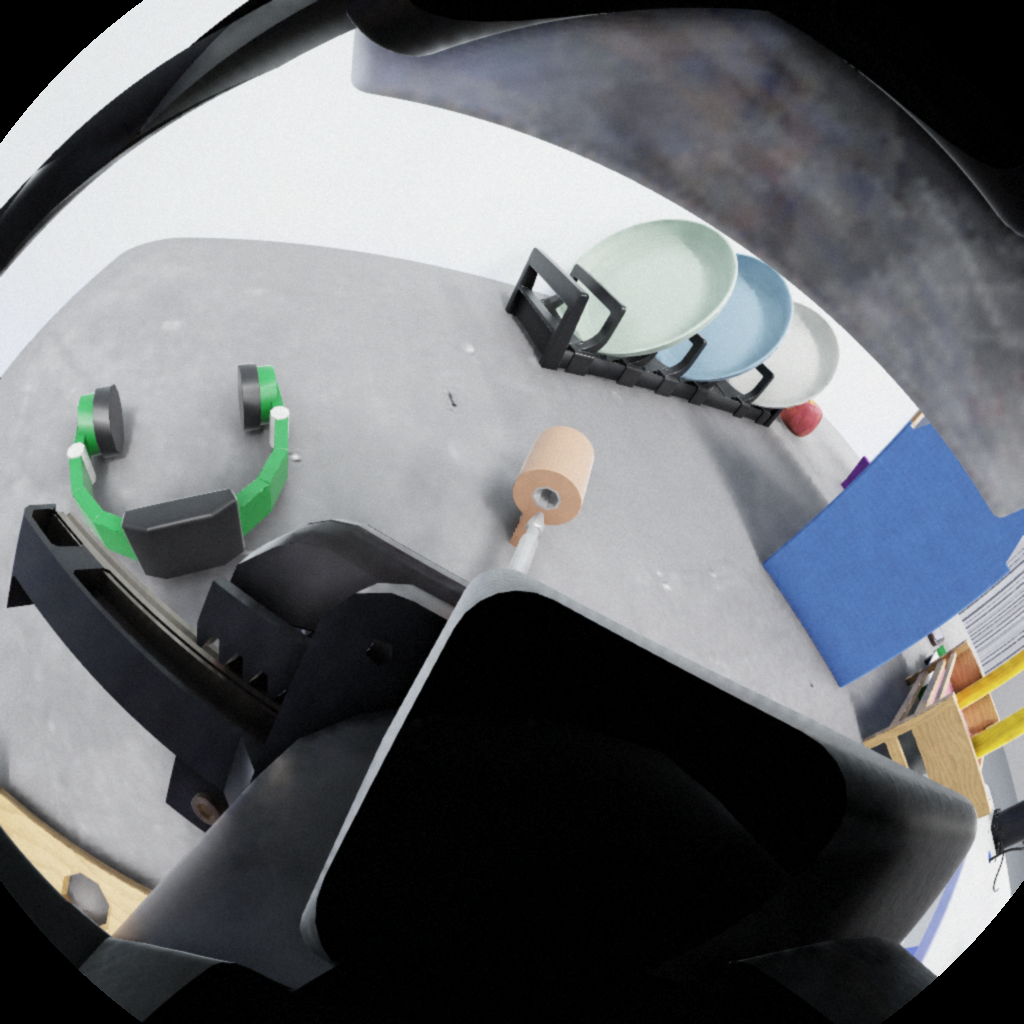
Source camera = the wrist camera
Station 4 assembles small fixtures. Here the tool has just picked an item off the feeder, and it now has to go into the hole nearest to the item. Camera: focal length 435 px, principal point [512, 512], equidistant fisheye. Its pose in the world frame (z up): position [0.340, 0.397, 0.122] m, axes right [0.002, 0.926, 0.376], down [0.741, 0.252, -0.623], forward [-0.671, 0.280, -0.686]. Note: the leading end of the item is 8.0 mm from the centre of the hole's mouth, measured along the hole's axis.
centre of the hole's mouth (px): [546, 498]
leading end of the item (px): [540, 513]
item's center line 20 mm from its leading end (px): [527, 544]
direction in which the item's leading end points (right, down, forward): [0.30, -0.62, 0.72]
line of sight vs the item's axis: 42°
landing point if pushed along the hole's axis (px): [544, 502]
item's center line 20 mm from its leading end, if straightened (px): [528, 544]
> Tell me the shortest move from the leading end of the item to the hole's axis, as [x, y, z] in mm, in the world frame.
[-0.1, -0.3, 2.5]
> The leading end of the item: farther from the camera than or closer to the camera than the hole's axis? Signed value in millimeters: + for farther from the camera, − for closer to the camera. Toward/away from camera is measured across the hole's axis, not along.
2.5
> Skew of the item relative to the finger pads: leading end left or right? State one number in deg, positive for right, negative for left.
-1
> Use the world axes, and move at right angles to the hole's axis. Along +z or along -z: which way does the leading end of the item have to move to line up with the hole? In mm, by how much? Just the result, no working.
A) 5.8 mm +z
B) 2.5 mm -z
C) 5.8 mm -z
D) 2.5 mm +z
D
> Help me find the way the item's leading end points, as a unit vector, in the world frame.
[-0.95, 0.32, 0.00]
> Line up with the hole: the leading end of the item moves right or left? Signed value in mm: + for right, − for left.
0.2
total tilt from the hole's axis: 1°
